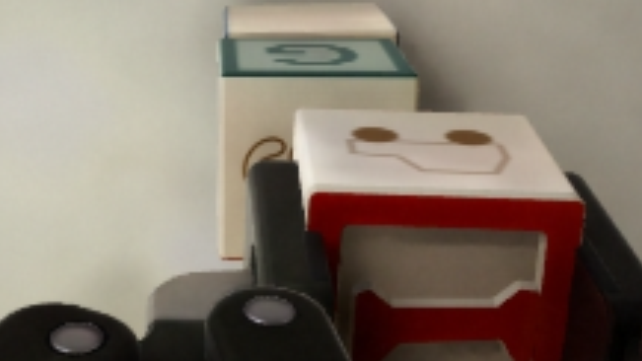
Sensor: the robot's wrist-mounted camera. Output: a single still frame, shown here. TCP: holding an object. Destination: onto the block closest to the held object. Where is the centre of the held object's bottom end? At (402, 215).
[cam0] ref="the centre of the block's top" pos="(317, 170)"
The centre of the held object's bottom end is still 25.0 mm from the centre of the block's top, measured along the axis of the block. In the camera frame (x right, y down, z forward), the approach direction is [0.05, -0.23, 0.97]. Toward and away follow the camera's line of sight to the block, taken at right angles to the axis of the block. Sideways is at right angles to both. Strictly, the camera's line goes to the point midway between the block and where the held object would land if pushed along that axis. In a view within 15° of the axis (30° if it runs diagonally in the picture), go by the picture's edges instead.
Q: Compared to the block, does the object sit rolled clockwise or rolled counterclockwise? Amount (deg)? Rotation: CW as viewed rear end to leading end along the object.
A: 1° clockwise

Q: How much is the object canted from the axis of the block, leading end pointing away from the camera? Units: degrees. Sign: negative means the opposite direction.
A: -4

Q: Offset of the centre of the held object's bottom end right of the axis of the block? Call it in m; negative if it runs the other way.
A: 0.009

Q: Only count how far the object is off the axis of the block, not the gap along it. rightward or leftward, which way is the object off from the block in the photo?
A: rightward

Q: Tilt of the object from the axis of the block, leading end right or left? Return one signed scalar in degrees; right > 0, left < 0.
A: 2

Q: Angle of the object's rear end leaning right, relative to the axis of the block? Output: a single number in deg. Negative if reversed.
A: -2
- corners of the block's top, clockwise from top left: (219, 72), (421, 73), (413, 265), (217, 262)
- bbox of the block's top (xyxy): [217, 72, 421, 265]
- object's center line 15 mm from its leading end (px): (417, 263)
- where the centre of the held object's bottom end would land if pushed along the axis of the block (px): (378, 163)
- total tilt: 4°
